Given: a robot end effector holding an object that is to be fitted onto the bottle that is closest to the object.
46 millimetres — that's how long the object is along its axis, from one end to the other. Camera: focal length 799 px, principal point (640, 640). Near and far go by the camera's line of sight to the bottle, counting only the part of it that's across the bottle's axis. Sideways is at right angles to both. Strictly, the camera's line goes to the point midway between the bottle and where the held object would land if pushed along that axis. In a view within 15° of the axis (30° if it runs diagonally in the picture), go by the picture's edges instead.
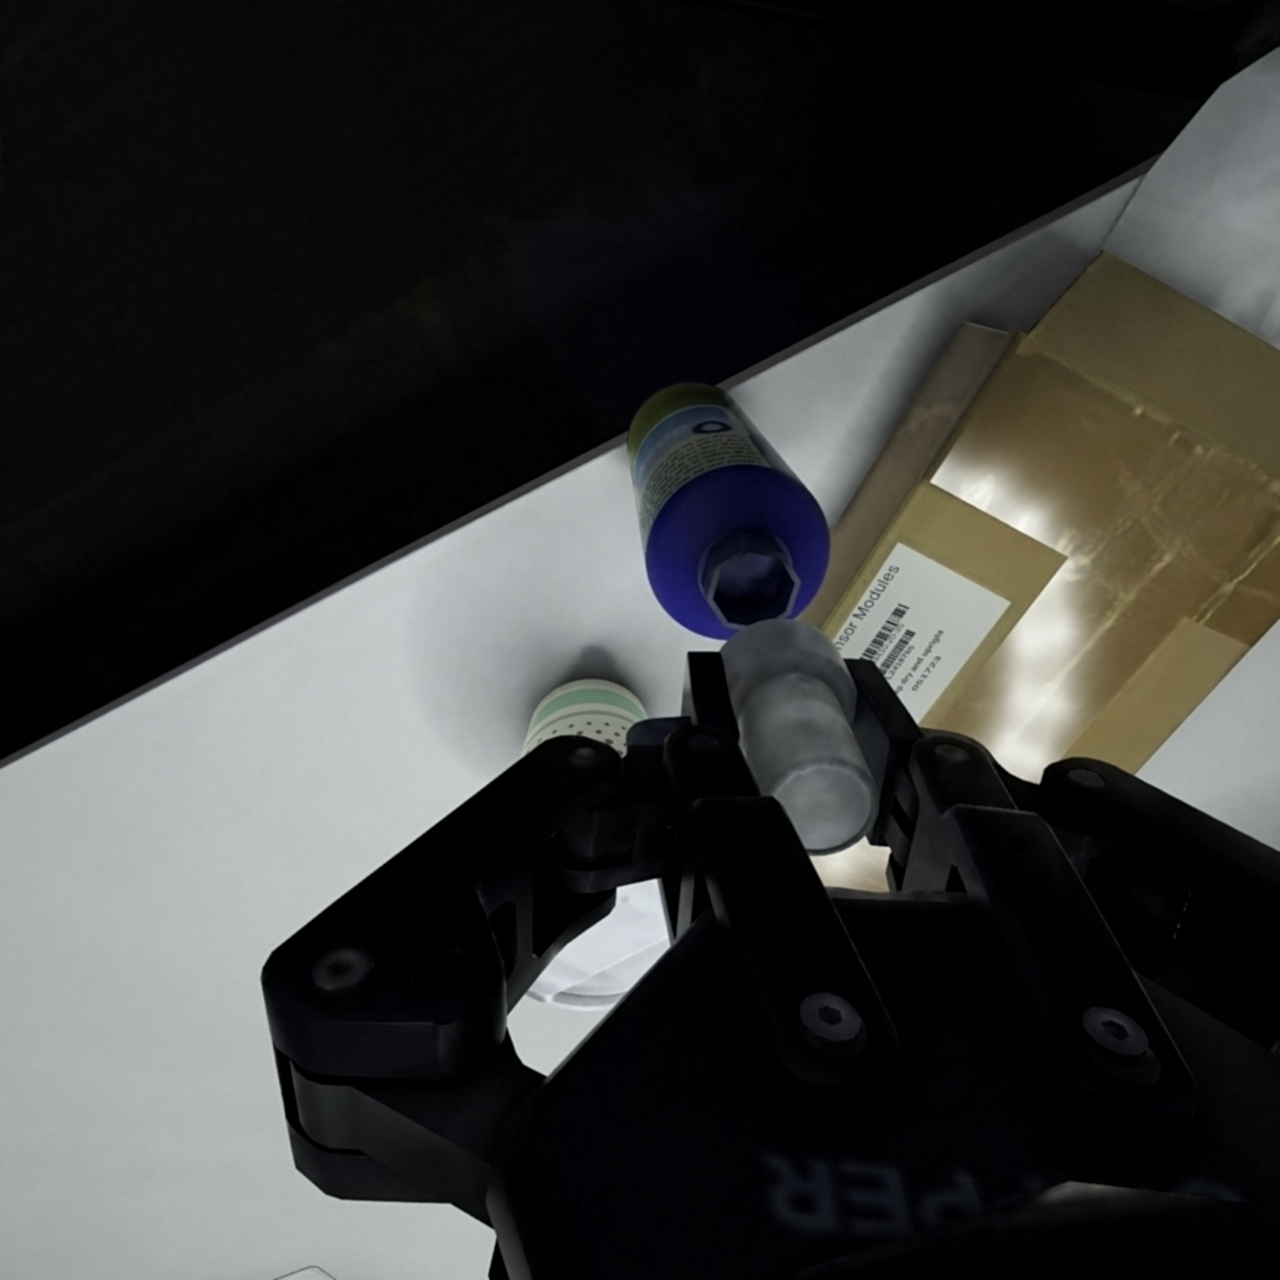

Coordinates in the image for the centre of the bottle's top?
(753, 591)
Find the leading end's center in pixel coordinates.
(776, 680)
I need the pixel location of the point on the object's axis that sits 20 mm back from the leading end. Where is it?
(793, 728)
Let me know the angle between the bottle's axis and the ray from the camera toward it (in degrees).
27
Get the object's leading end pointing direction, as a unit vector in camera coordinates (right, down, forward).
[-0.01, -0.41, 0.91]
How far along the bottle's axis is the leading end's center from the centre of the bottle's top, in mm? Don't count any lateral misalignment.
33.7 mm
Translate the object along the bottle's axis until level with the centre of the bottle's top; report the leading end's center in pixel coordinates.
(747, 612)
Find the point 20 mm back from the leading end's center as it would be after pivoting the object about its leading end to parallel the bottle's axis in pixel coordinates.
(798, 733)
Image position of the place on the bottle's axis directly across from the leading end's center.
(784, 657)
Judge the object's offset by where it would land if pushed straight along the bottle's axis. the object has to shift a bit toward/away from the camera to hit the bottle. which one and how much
toward, 4.6 mm
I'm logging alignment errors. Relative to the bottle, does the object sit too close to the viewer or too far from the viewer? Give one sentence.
It sits too far from the viewer.
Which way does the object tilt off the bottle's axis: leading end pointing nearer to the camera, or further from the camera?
Further
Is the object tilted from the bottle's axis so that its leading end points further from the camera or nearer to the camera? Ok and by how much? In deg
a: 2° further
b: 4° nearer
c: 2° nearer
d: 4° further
d
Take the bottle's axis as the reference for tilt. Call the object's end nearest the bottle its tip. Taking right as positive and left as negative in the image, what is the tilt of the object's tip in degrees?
2°
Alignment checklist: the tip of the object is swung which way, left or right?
right
